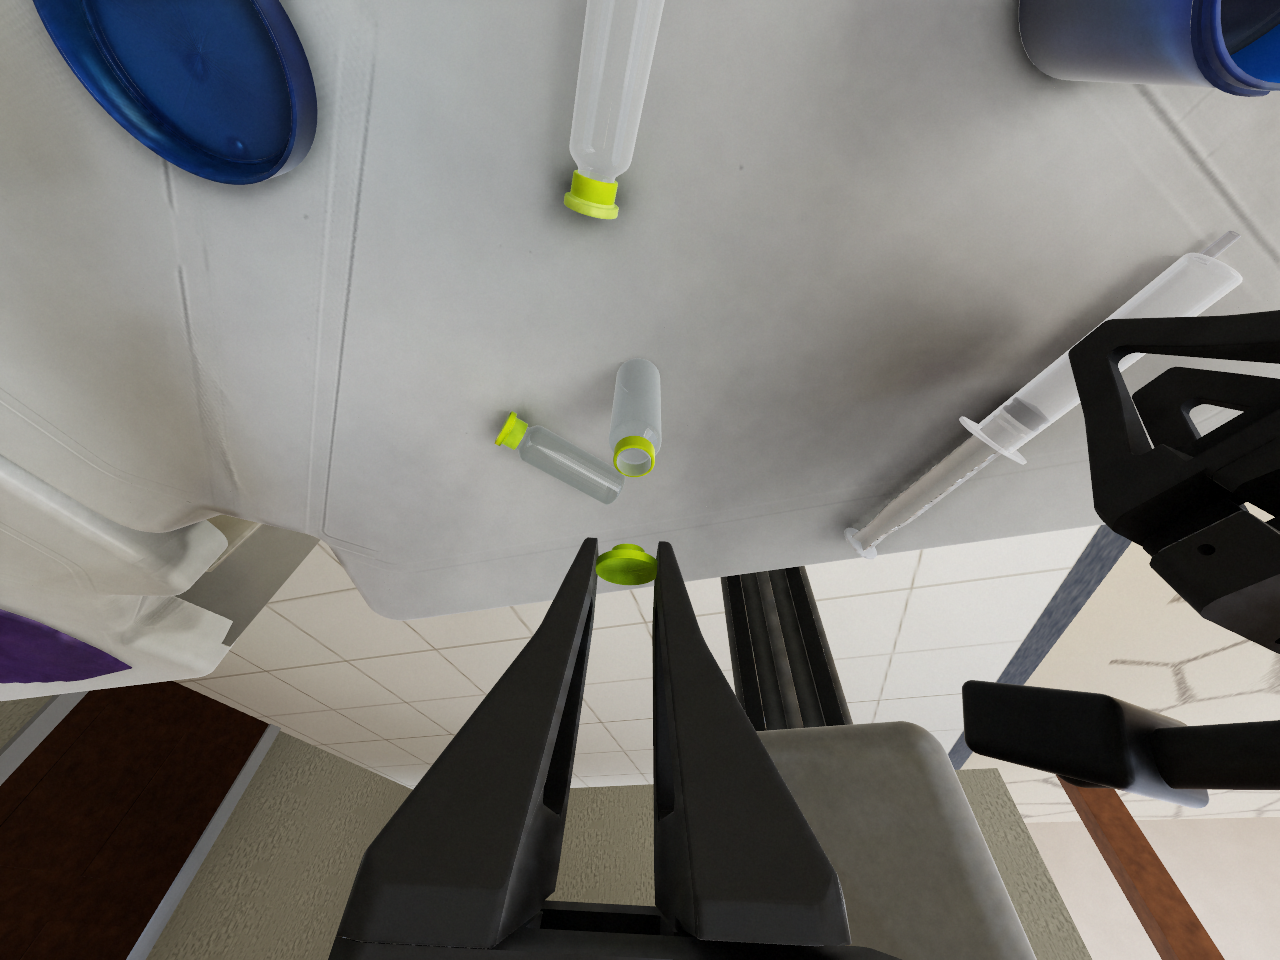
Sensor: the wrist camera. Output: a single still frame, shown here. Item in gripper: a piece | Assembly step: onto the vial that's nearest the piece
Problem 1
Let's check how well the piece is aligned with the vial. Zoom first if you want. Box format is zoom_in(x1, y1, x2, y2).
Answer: zoom_in(560, 390, 770, 600)
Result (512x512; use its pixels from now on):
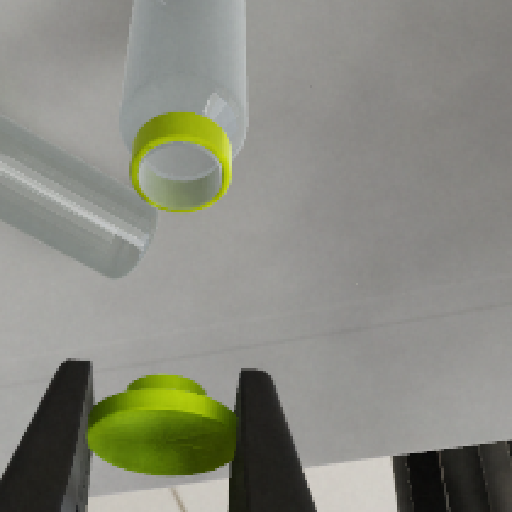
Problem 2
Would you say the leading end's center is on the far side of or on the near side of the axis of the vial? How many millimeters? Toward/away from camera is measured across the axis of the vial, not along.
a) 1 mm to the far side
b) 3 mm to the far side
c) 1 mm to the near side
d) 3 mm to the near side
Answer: b
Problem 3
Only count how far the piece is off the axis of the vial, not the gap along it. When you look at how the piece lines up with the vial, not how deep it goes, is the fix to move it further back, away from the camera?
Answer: No
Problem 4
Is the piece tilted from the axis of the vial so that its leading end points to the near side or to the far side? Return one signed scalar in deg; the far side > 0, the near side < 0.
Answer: -11
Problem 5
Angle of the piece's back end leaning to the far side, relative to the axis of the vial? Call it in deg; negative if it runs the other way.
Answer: 11
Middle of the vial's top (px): (180, 176)
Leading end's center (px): (166, 393)
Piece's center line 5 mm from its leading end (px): (164, 432)
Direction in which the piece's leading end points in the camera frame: [0.04, -0.80, 0.60]
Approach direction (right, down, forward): [0.03, -0.67, 0.74]
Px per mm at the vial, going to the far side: 5.5
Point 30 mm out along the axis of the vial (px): (169, 338)
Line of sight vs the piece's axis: 62 deg
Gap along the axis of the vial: 36 mm
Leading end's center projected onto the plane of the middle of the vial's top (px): (179, 191)
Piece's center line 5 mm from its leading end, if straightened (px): (164, 428)
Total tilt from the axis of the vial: 11 deg
